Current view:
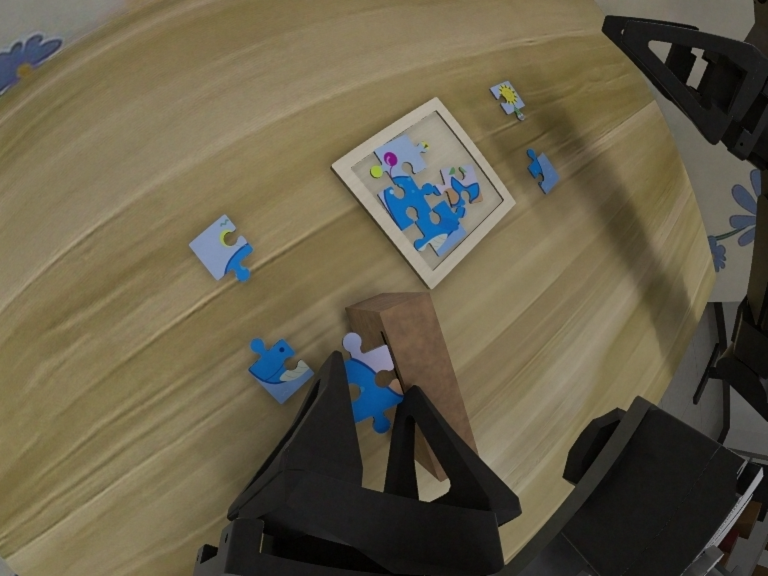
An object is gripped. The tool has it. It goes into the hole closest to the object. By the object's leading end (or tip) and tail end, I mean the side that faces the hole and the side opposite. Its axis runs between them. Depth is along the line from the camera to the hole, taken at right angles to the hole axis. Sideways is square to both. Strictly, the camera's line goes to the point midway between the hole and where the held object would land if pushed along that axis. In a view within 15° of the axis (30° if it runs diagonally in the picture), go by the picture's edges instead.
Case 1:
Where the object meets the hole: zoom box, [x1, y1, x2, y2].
[240, 260, 470, 490]
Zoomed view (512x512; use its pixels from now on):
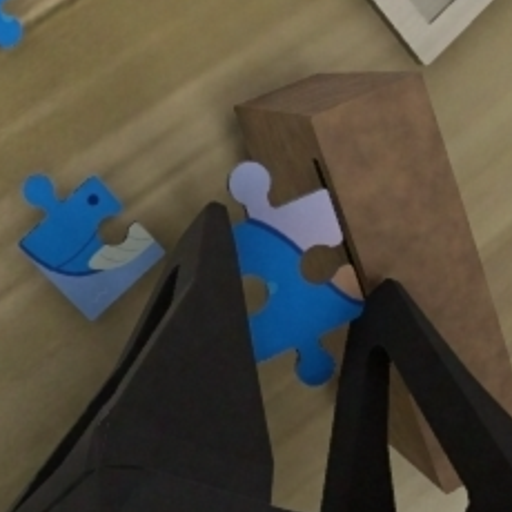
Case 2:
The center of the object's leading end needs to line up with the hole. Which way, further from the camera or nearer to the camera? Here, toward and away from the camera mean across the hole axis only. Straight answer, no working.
Further
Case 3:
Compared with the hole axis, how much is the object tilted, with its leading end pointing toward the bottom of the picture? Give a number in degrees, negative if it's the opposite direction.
+1
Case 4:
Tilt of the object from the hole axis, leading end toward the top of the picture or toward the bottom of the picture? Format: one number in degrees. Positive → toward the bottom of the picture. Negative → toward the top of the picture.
+1
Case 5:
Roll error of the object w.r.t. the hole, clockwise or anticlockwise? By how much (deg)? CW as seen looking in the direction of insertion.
0°
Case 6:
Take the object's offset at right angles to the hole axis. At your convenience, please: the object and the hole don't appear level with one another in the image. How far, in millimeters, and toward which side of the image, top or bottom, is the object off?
Toward the top, 4 mm
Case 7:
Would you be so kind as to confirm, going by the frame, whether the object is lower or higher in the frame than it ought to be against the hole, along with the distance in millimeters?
Higher, 4 mm
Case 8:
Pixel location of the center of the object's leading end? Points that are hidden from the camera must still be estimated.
x=345, y=250
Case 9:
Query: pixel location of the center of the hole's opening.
x=353, y=267
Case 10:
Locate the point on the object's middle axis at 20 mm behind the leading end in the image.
x=261, y=287
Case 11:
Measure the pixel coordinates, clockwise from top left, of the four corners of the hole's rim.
x=311, y=158, x=317, y=159, x=392, y=367, x=385, y=362
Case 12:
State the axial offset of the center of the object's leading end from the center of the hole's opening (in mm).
3 mm
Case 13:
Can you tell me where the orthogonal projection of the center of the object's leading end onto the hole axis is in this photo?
x=342, y=272
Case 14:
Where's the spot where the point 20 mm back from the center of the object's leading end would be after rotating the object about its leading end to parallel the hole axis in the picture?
x=262, y=289
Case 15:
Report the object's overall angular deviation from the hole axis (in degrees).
1°
